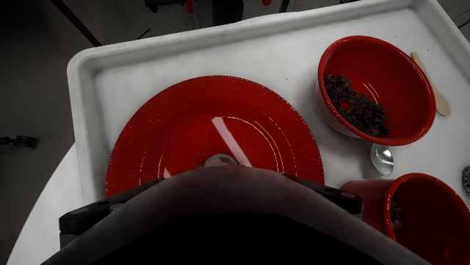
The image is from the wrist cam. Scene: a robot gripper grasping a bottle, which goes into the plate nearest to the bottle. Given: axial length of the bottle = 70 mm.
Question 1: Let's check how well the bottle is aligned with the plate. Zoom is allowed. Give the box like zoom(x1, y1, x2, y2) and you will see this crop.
zoom(90, 5, 350, 265)
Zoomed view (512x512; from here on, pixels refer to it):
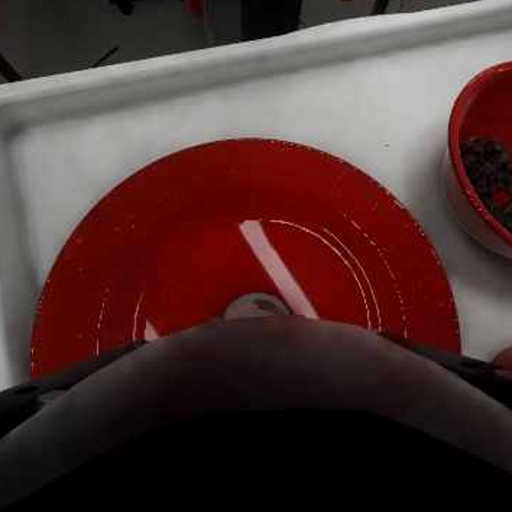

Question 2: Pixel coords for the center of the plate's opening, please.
[260, 323]

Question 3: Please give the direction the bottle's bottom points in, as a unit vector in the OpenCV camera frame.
[-0.10, 0.00, 1.00]

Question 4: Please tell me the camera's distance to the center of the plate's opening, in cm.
21.7 cm

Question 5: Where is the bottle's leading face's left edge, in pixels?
[220, 328]

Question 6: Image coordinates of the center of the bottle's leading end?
[257, 329]

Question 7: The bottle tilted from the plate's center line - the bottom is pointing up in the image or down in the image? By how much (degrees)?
Hard to tell from this view: probably between 46° up and 23° down. A closer look or another angle would help.

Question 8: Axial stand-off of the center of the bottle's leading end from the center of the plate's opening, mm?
Can't tell exactly from nearly end-on: probably 0 to 10 mm. A side view would help.

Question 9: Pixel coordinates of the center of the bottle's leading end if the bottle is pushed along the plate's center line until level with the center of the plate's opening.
[256, 329]

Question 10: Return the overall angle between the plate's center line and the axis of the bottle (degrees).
16°
